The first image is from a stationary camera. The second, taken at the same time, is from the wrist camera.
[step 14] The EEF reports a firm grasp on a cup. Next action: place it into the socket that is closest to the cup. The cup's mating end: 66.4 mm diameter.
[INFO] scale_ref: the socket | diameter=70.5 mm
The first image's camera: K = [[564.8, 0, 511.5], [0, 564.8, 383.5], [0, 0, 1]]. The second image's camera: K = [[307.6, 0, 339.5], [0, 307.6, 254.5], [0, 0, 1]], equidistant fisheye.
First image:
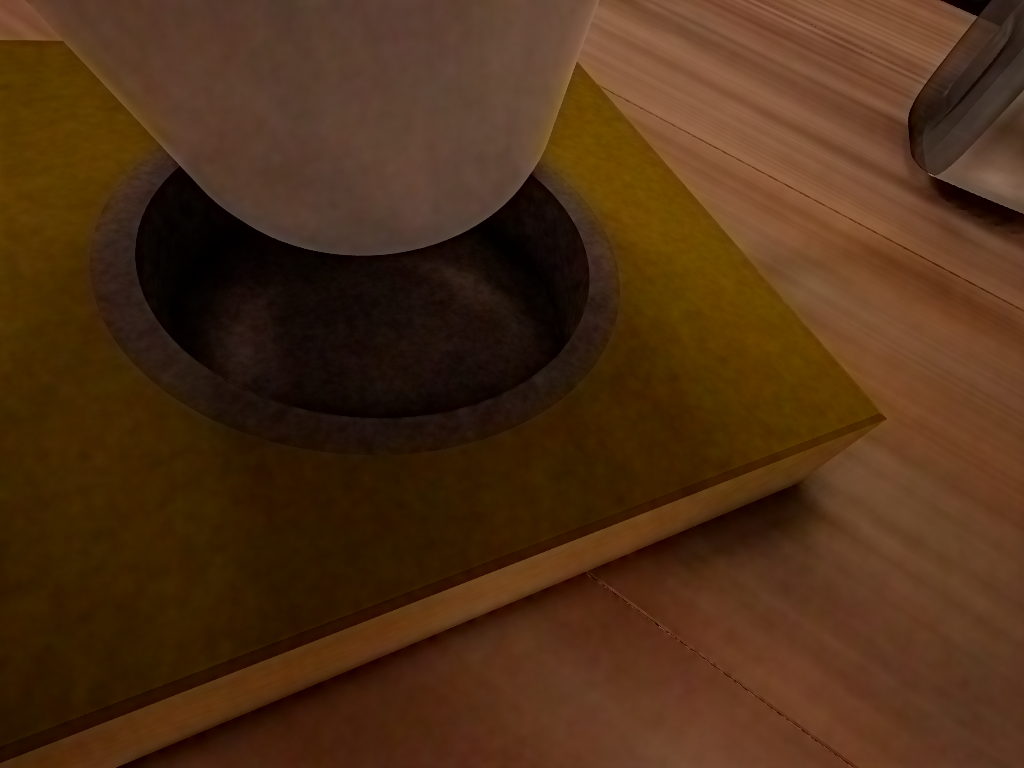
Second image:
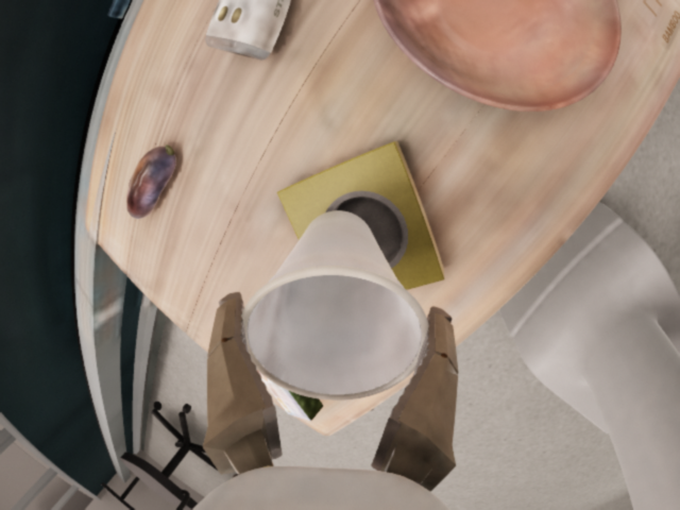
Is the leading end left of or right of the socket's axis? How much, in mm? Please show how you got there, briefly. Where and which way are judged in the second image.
Leading end at (338, 241), socket at (363, 235)
Gap along the axis ≈ 10.1 mm
Pushed straight in, it lands at (341, 238)
Its miss has a component of 22.0 px left
Scale that way ≈ 1.06 px/mm
Offset = 22.0 / 1.06 = 20.8 mm
Final answer: Left, 20.8 mm
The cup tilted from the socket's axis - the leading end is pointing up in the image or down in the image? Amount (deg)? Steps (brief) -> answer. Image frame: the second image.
Leading end at (338, 241)
50 mm back along its center line: (337, 272)
If it were straight, that would be at (319, 263)
The difference has a component of 7.7 px down in the image
At about 1.2 px/mm, that's 7.7 / 1.2 = 6.4 mm
Its tail end leans asin(6.4 / 50) = 7° that way, so its leading end points up in the image
Final answer: Up, 7°
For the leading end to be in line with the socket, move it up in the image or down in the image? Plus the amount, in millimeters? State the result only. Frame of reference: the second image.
Up, 5.0 mm
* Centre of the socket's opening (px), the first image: (383, 235)
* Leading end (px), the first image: (371, 104)
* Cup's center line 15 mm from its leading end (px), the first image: (353, 20)
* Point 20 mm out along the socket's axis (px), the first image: (386, 120)
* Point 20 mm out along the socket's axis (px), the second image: (358, 242)
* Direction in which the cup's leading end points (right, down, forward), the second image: [0.01, -0.50, 0.86]
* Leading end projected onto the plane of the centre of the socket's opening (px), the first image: (370, 157)
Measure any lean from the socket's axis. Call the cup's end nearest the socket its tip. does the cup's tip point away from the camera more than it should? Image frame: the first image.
yes
